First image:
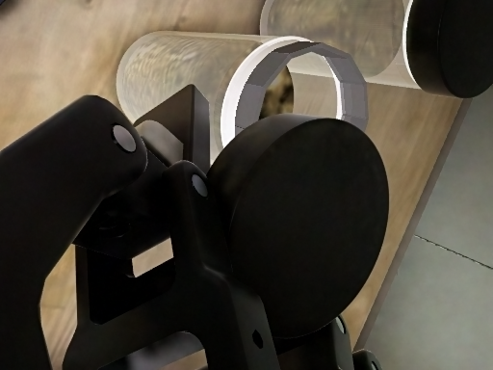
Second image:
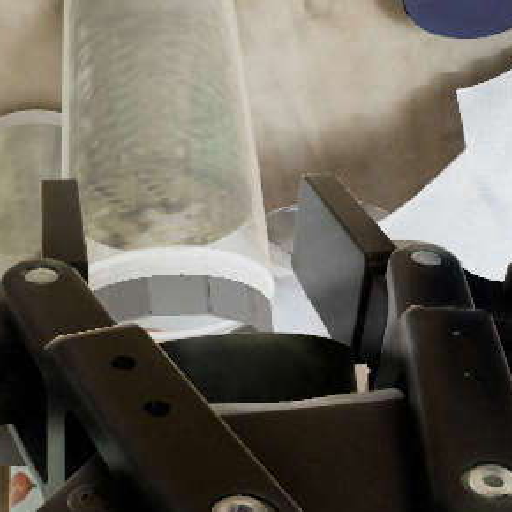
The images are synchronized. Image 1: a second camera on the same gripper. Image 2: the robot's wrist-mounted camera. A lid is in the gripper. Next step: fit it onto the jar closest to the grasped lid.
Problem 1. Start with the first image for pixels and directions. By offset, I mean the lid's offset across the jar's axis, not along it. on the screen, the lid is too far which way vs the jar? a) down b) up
a
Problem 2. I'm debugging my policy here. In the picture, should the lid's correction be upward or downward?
Upward
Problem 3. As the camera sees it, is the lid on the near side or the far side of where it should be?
the near side
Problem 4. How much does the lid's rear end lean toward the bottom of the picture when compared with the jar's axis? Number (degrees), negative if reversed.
-5
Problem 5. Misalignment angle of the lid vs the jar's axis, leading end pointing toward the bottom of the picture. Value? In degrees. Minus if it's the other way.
5
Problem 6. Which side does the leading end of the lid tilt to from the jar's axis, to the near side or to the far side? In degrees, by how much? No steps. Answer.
near side, 1°
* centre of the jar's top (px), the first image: (315, 125)
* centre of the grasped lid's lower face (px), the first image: (280, 217)
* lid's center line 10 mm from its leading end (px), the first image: (309, 228)
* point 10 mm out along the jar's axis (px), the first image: (341, 131)
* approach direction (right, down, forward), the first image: [-0.55, -0.28, 0.79]
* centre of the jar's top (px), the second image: (169, 354)
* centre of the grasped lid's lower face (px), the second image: (210, 375)
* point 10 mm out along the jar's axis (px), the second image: (171, 398)
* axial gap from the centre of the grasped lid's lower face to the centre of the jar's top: 15.4 mm
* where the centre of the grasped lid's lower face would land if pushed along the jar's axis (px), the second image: (203, 296)
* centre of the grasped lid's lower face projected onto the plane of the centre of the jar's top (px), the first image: (246, 198)
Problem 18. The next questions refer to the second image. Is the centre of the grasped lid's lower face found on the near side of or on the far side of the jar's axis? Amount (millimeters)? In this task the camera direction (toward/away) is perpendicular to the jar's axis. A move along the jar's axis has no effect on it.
near side, 28.5 mm
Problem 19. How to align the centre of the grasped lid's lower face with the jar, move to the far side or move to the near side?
far side
